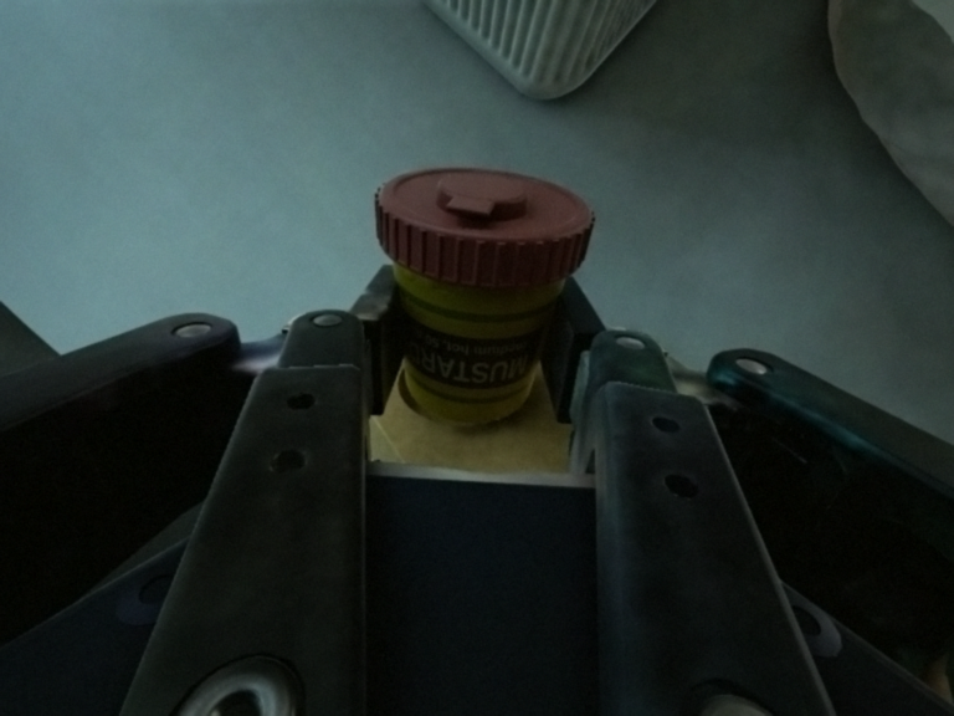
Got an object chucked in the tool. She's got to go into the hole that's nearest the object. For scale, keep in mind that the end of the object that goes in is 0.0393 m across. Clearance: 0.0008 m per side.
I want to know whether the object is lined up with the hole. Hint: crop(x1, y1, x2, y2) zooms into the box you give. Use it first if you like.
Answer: crop(200, 90, 730, 620)
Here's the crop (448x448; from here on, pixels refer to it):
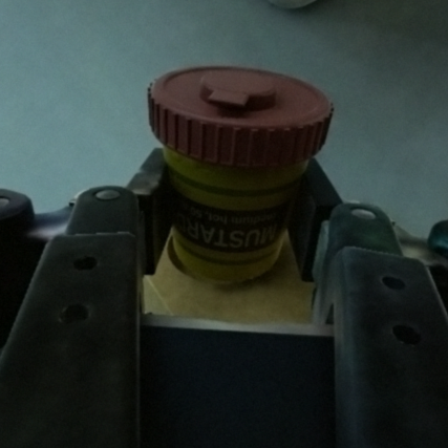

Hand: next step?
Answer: Swing the object's rear end 3° away from the camera, pivoting on its leading end. Move the object 2.1 mm left and 6.4 mm away from the camera. Then push it straight in.

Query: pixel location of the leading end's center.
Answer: (226, 244)

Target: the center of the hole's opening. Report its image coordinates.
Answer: (221, 246)

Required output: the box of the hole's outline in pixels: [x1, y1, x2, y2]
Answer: [167, 216, 273, 284]

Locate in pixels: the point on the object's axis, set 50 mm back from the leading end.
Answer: (240, 106)

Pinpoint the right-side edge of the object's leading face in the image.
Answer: (278, 248)

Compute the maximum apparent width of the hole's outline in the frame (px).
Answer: 107 px

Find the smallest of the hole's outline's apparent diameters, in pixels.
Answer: 67 px

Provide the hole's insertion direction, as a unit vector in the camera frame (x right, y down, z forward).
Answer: [-0.07, 0.82, 0.58]

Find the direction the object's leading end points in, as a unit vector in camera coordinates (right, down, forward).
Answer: [-0.09, 0.78, 0.62]

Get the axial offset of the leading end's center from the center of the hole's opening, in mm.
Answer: 6.3 mm

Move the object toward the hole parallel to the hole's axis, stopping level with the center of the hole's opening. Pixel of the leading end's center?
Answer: (225, 257)
